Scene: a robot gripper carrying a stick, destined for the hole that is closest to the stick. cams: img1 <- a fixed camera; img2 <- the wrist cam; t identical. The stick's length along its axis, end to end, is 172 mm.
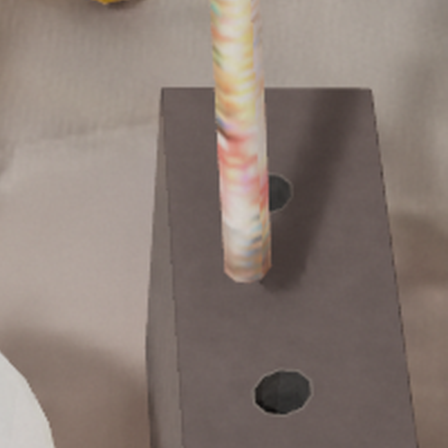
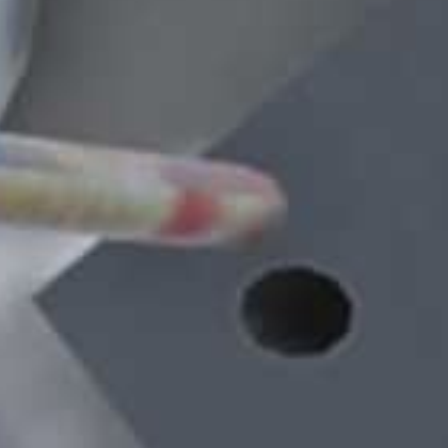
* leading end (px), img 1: [248, 267]
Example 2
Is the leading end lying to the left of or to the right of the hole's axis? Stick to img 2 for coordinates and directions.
right
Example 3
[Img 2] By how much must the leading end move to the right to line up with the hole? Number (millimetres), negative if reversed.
-0.6
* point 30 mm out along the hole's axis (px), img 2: [152, 319]
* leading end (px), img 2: [241, 208]
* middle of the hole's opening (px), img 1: [282, 392]
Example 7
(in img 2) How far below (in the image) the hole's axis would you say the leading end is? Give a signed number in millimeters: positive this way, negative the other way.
-5.7
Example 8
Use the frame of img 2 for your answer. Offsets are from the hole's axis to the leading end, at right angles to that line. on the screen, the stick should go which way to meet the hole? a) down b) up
a
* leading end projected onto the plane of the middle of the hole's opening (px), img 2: [303, 210]
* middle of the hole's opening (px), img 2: [296, 311]
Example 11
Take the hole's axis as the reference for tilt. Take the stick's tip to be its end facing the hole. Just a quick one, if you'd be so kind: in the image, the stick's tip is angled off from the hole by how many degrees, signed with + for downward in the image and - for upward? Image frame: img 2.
+2°
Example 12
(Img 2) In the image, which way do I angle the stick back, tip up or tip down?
Tip up
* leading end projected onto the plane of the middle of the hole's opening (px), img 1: [239, 363]
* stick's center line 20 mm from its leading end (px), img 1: [241, 134]
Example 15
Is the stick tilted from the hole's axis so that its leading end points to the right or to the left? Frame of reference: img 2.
right
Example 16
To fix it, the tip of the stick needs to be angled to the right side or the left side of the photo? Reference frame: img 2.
It needs to be angled to the left side.
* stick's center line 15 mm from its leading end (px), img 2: [132, 196]
